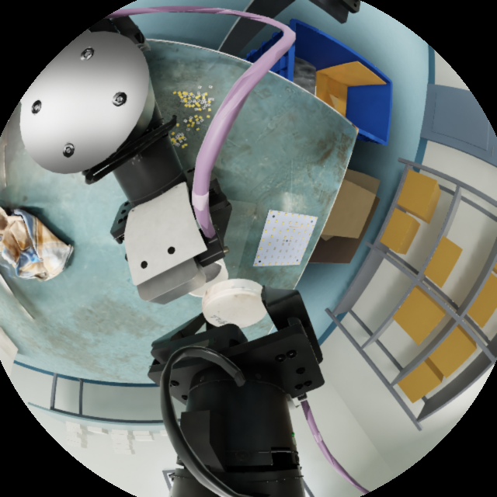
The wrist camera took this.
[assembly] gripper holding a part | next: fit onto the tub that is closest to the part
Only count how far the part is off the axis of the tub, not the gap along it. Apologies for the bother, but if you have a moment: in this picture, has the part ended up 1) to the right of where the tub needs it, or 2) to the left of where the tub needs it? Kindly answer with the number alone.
1

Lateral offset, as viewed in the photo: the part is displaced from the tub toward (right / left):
Right

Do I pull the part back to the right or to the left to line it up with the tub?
left

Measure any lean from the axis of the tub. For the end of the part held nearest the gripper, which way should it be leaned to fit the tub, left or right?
right

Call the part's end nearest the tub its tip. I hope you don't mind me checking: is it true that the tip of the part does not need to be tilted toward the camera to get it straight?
Yes
